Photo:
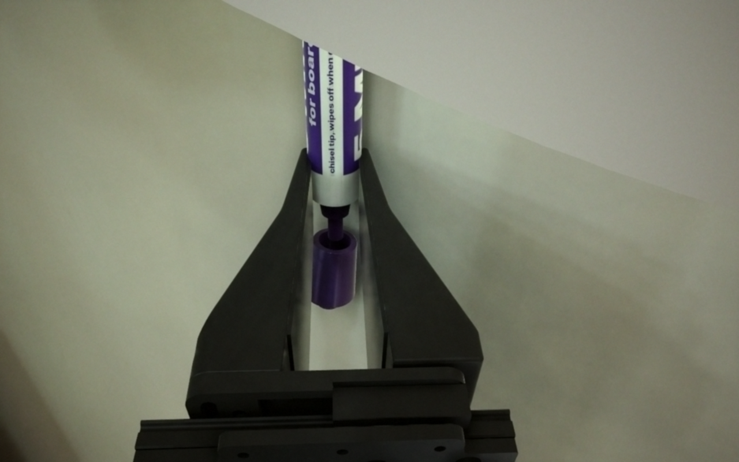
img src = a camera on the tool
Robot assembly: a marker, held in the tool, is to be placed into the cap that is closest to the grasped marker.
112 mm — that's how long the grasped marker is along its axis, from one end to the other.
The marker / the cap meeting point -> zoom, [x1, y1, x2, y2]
[280, 130, 410, 260]
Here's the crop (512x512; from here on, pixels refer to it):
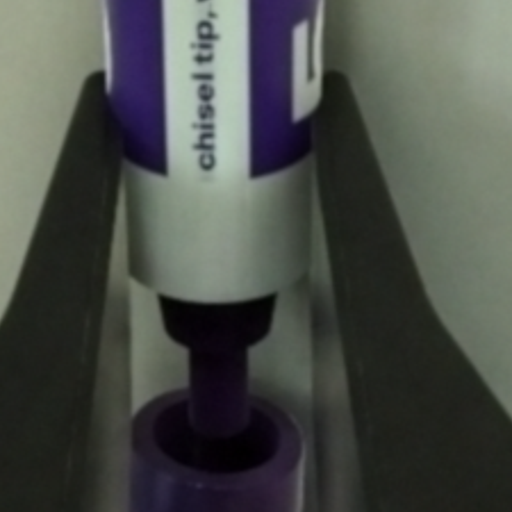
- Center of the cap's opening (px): (216, 434)
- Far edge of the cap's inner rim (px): (220, 397)
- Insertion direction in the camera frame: [-0.12, 0.81, 0.57]
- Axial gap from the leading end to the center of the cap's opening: 1.2 mm
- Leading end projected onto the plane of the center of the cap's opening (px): (218, 450)

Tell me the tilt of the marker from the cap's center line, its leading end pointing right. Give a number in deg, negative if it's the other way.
6

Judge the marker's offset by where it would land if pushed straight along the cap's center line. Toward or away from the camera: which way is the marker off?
Toward the camera

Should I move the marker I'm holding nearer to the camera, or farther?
I should move it farther.
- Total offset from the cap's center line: 2.3 mm
